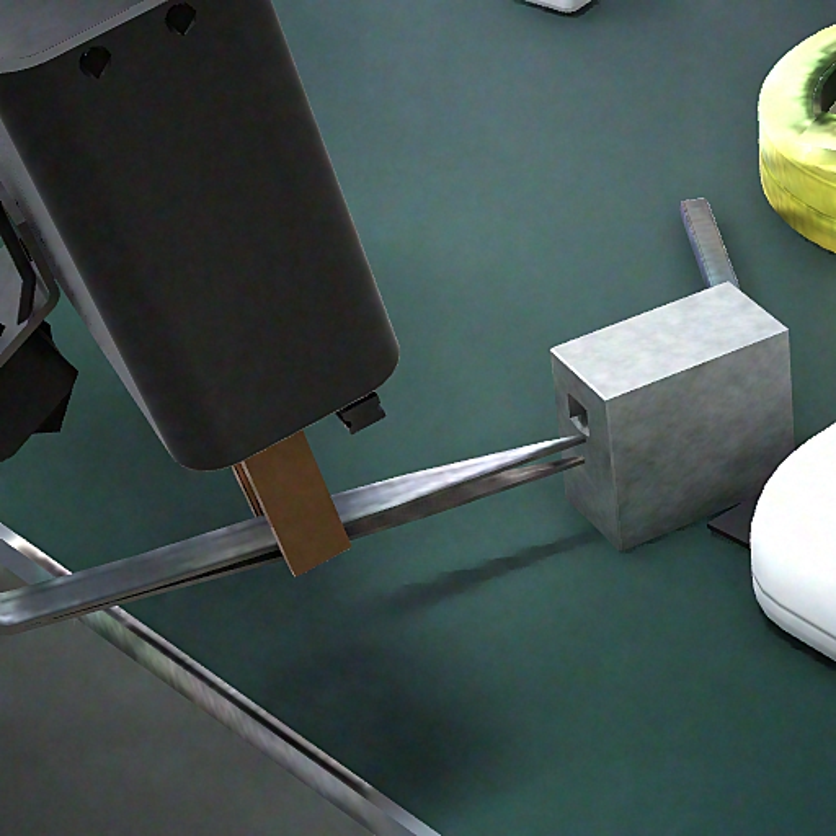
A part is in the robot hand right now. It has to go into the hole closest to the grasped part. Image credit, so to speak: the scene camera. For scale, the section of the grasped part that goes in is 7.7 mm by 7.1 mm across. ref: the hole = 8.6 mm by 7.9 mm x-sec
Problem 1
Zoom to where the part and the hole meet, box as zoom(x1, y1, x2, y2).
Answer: zoom(430, 350, 610, 530)
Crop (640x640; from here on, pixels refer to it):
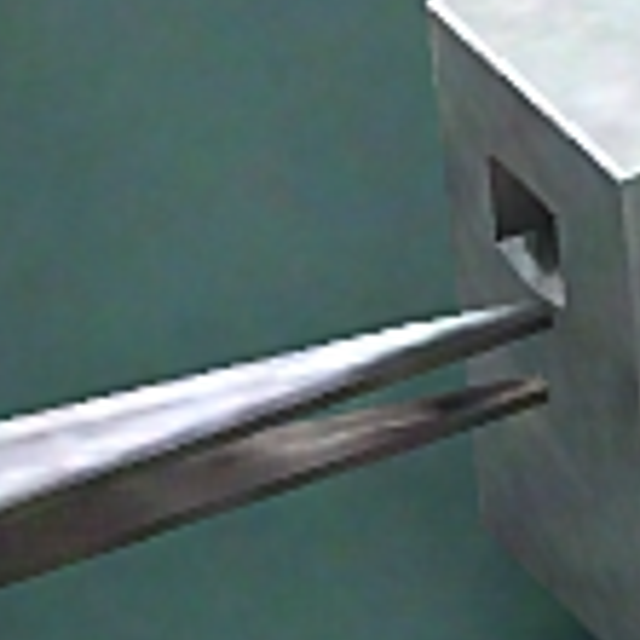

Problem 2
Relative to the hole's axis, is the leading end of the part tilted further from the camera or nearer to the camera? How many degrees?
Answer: 2° nearer

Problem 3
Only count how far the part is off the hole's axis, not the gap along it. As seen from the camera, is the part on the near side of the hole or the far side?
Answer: near

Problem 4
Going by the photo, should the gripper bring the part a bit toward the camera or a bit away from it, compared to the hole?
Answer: A bit away from the camera, 2 mm.

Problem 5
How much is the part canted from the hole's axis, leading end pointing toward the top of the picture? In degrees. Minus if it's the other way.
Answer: -5
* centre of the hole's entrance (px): (526, 233)
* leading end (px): (545, 350)
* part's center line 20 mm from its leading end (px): (244, 437)
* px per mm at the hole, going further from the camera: 6.0
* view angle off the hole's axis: 69°
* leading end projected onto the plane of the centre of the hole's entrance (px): (579, 337)
